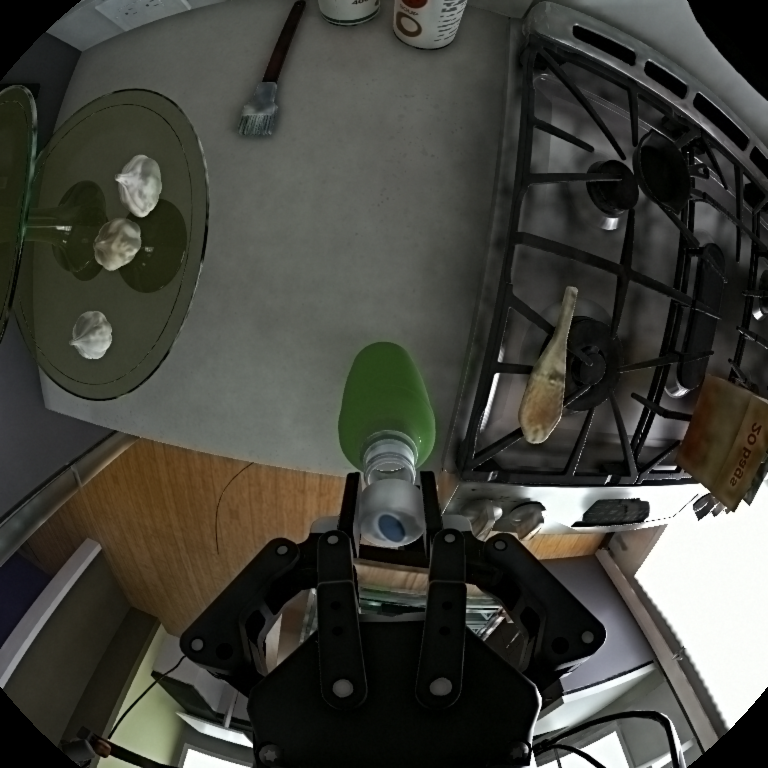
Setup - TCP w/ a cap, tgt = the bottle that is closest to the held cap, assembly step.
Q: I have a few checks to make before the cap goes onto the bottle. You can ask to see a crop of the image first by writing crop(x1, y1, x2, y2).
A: crop(320, 440, 440, 560)
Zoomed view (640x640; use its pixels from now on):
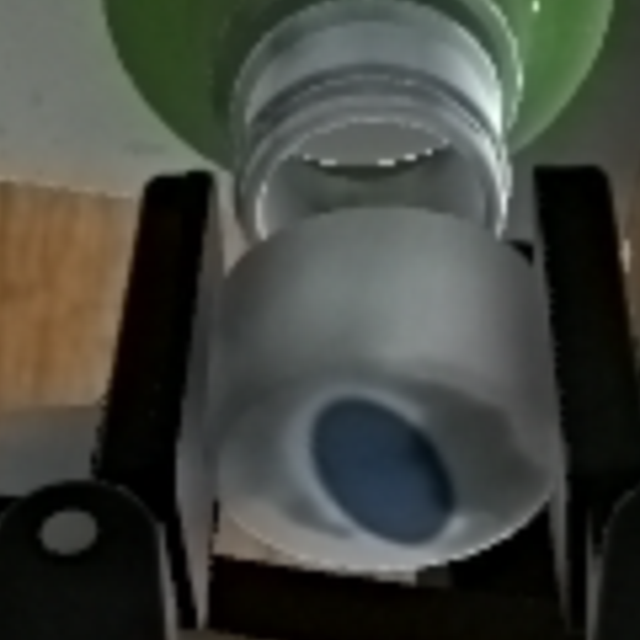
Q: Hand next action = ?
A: Tilt the cap's rear end 8 degrees toward the viewer, pivoting on its leading end. Shift the cap 0.7 mm away from the viewer. Then push it straight on.
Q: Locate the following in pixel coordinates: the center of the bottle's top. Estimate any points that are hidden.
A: (372, 217)
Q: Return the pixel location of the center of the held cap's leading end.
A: (381, 327)
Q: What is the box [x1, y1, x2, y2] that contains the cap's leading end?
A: [211, 205, 550, 433]
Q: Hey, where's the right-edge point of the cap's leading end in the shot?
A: (551, 320)
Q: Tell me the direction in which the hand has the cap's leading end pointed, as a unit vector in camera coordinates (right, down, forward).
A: [0.01, -0.45, 0.89]
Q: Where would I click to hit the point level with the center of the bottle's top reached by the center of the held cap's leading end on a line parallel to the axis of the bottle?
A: (376, 211)
